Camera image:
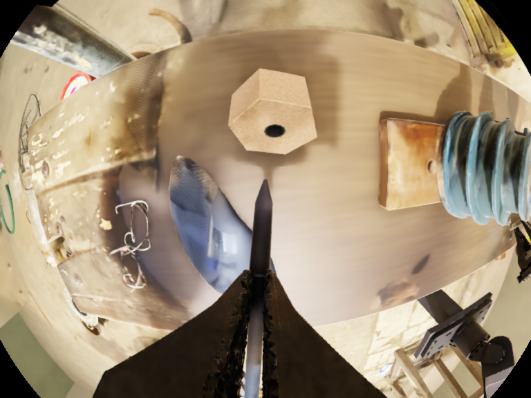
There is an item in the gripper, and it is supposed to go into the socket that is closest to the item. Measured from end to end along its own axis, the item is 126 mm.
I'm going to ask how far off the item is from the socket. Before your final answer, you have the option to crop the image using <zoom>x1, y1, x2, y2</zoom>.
<zoom>150, 70, 340, 260</zoom>
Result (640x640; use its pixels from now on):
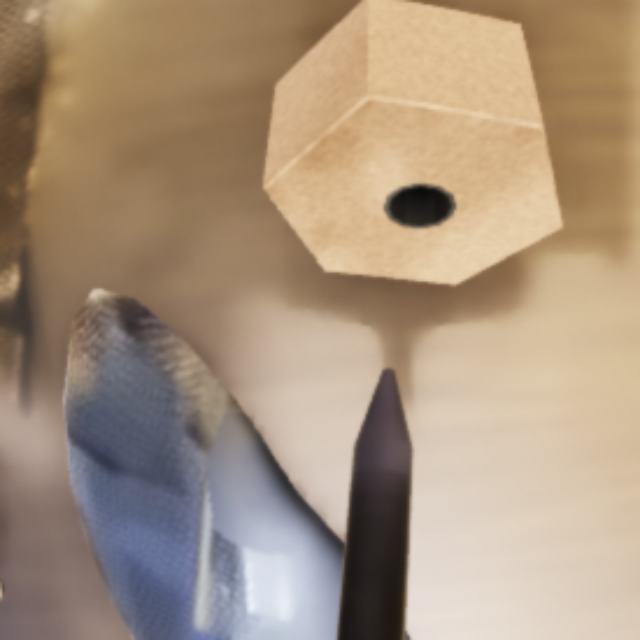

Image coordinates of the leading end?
(388, 370)

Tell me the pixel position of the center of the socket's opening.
(420, 206)

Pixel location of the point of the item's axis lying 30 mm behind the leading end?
(375, 564)

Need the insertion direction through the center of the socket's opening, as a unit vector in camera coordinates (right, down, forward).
[-0.01, -0.94, 0.35]

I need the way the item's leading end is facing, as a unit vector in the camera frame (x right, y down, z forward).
[0.06, -0.95, 0.30]

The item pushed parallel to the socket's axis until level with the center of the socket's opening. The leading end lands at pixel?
(386, 207)

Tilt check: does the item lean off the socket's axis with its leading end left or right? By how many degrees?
Right, 4 degrees

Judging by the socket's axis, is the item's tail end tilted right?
No

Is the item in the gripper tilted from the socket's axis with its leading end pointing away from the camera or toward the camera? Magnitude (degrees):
Toward, 3 degrees

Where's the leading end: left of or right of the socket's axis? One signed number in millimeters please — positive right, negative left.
-6.0
